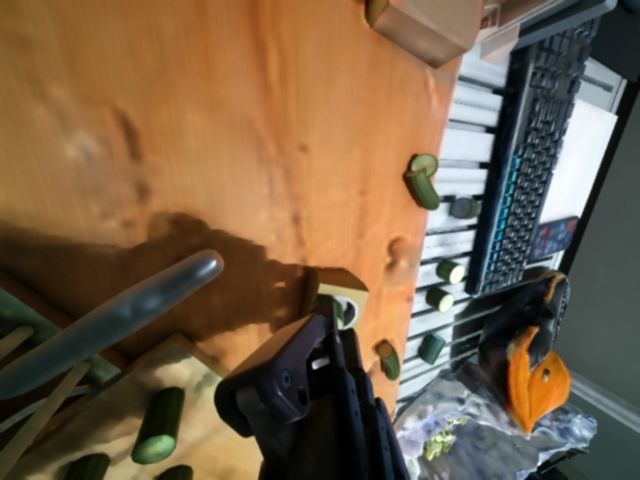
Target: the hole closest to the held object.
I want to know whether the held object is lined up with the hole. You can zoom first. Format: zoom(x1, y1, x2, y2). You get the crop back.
zoom(280, 260, 380, 360)
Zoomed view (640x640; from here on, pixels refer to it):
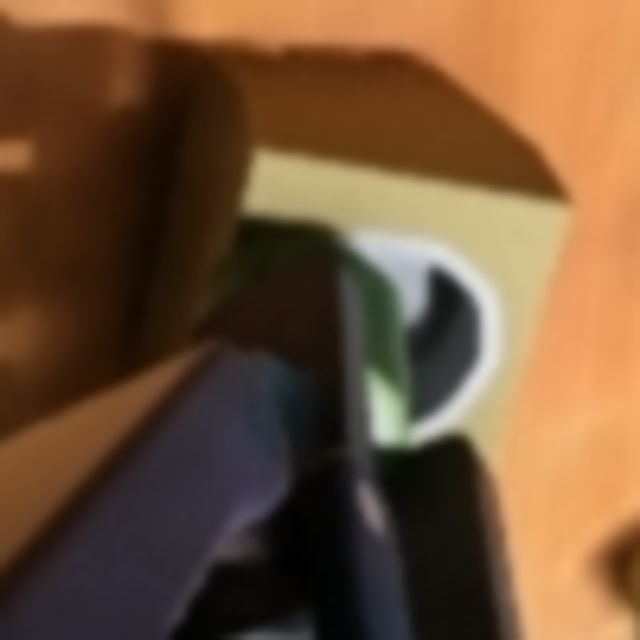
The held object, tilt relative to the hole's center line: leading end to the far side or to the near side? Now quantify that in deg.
near side, 2.2 degrees
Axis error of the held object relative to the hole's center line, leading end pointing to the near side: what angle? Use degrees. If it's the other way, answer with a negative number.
2.2
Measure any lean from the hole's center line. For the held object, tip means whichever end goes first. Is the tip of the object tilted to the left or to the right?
The tip is tilted to the right.
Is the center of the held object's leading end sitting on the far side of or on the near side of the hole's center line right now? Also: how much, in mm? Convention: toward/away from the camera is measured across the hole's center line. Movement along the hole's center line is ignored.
near side, 9.6 mm
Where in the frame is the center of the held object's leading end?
(299, 322)
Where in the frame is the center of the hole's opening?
(376, 345)
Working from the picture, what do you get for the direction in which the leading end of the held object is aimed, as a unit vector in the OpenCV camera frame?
[0.06, -0.32, 0.94]
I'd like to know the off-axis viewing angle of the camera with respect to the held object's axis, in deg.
37.4 degrees
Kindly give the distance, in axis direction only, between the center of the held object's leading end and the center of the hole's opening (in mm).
3.7 mm
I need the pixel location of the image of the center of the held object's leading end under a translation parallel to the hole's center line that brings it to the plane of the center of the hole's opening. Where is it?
(296, 308)
